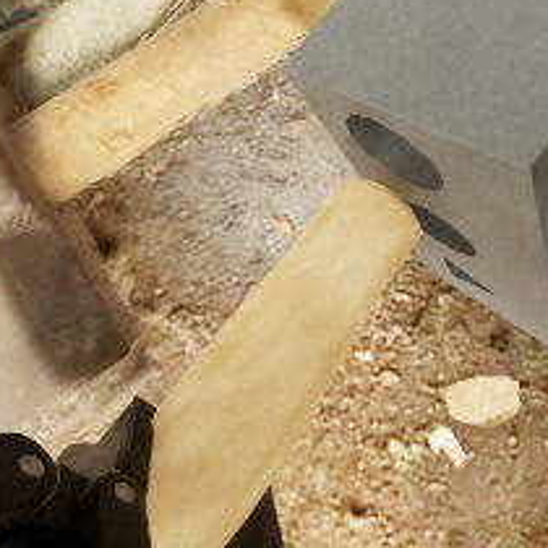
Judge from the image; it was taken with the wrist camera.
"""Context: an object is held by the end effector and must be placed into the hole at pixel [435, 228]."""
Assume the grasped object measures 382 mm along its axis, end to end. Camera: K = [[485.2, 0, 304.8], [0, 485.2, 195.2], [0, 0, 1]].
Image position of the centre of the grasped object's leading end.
(381, 205)
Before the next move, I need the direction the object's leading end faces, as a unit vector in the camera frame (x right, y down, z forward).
[0.58, -0.75, 0.32]
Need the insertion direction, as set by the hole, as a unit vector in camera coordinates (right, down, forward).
[0.61, -0.78, 0.11]
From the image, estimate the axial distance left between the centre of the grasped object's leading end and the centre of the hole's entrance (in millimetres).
9.6 mm
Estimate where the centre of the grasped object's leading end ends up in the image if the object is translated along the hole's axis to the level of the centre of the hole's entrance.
(398, 183)
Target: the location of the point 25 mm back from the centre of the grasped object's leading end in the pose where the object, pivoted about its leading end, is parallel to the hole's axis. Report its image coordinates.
(336, 266)
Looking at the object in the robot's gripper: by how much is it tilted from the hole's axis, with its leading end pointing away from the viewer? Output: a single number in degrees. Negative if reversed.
12
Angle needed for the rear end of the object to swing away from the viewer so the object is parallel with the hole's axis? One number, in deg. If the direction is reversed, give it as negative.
12
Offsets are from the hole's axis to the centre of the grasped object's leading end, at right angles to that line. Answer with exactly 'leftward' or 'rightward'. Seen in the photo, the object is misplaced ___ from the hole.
leftward
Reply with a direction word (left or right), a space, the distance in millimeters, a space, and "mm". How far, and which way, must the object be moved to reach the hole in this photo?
right 19.6 mm
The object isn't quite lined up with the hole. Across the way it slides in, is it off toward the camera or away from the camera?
toward
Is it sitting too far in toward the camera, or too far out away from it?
Too far in toward the camera
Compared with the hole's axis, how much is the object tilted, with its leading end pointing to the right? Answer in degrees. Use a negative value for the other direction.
-3
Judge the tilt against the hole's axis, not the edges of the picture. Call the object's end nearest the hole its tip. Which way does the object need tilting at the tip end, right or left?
Right
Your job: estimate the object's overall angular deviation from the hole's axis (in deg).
12 degrees
